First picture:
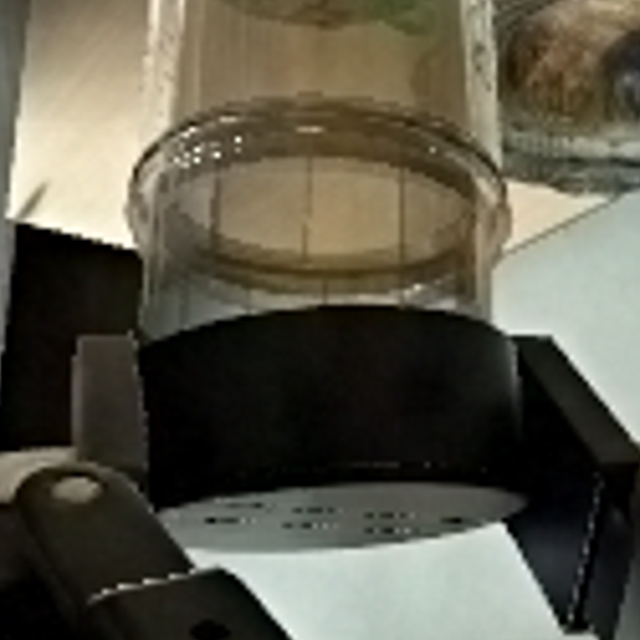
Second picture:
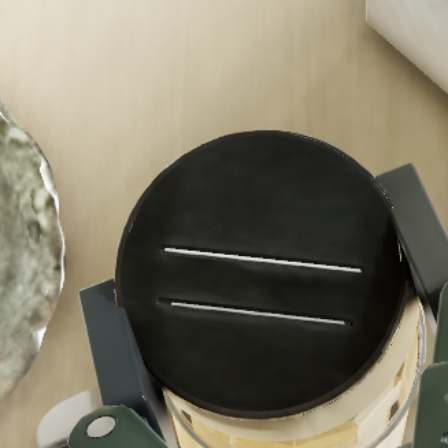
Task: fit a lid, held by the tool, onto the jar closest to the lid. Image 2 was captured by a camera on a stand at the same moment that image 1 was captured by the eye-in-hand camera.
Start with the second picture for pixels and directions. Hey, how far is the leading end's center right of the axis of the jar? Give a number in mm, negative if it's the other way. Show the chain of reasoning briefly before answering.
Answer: Leading end at x=275, y=298, jar at x=288, y=321
Gap along the axis ≈ 3.4 mm
Pushed straight on, it lands at x=275, y=302
Its miss has a component of 12.5 px left
Scale that way ≈ 5.78 px/mm
Offset = 12.5 / 5.78 = 2.2 mm
=> -2.2

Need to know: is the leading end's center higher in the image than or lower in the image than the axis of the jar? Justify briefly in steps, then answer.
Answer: Leading end at x=275, y=298, jar at x=288, y=321
Gap along the axis ≈ 3.4 mm
Pushed straight on, it lands at x=275, y=302
Its miss has a component of 18.7 px up in the image
Scale that way ≈ 5.63 px/mm
Offset = 18.7 / 5.63 = 3.3 mm
=> higher

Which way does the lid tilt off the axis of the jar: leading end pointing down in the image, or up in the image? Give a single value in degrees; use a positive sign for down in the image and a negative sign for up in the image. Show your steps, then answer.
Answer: Leading end at x=275, y=298
10 mm back along its center line: x=268, y=285
If it were straight, that would be at x=275, y=284
The difference has a component of 0.8 px down in the image
At about 5.78 px/mm, that's 0.8 / 5.78 = 0.1 mm
Its back end leans asin(0.1 / 10) = 1° that way, so its leading end points up in the image
=> -1

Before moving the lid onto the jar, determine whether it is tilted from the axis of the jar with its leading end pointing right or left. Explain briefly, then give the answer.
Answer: Leading end at x=275, y=298
10 mm back along its center line: x=268, y=285
If it were straight, that would be at x=275, y=284
The difference has a component of 7.1 px left
At about 5.95 px/mm, that's 7.1 / 5.95 = 1.2 mm
Its back end leans asin(1.2 / 10) = 7° that way, so its leading end points right
=> right

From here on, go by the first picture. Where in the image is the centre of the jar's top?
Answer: x=315, y=331

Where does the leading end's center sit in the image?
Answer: x=316, y=367

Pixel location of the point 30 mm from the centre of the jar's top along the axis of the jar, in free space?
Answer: x=304, y=571

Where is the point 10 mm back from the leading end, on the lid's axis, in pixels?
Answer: x=321, y=445

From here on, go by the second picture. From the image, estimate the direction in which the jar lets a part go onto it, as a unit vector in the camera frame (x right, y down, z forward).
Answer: [0.02, 0.27, 0.96]

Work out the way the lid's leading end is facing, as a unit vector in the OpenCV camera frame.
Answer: [0.14, 0.26, 0.96]

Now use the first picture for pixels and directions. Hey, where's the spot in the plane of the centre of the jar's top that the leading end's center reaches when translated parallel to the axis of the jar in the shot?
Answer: x=317, y=342

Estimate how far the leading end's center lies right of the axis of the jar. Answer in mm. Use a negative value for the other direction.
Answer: 0.3

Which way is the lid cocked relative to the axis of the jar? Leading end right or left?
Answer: left

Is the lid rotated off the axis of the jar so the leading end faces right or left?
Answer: left

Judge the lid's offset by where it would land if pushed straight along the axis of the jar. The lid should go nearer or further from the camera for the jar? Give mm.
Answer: Nearer, 4.0 mm.

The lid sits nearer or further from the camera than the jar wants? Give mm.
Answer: Further, 4.0 mm.
